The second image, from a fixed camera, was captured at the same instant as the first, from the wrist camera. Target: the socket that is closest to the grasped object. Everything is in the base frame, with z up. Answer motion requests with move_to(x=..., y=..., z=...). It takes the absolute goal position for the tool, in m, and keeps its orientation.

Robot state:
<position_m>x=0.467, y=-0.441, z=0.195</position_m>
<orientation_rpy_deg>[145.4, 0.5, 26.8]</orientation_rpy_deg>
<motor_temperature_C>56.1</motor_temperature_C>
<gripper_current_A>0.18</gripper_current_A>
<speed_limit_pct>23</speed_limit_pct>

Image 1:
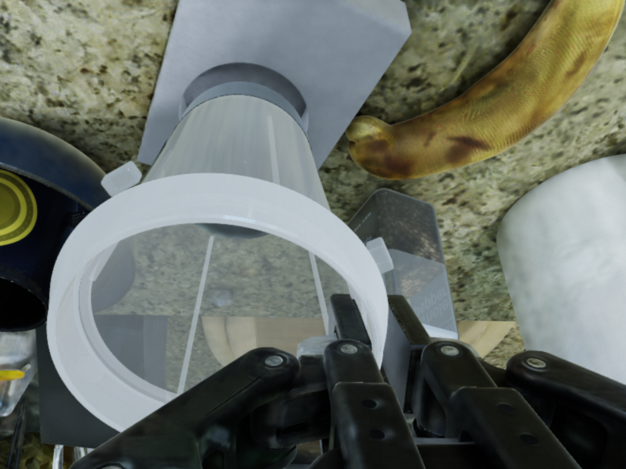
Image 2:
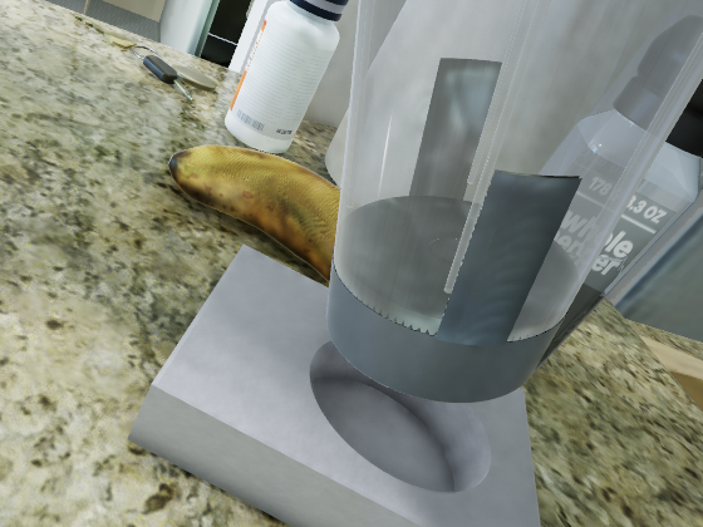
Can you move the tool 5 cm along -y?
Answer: move_to(x=0.467, y=-0.491, z=0.195)
